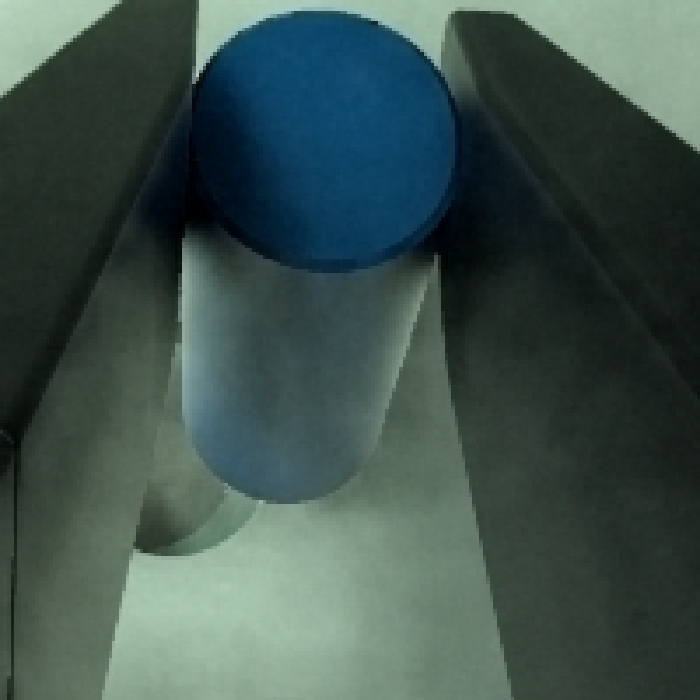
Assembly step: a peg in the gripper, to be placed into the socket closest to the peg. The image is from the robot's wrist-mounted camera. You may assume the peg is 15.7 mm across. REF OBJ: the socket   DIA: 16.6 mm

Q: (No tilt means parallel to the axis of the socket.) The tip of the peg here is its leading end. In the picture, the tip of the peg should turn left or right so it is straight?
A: left
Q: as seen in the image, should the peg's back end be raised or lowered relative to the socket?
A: it should be lowered.
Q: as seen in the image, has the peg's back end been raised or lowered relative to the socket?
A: it's been raised.
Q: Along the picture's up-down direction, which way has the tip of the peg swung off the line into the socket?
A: Downward
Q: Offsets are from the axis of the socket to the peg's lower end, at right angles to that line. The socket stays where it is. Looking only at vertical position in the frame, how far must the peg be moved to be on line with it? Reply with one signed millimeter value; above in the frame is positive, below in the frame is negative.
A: -2.6 mm
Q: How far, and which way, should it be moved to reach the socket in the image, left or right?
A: 8.0 mm left
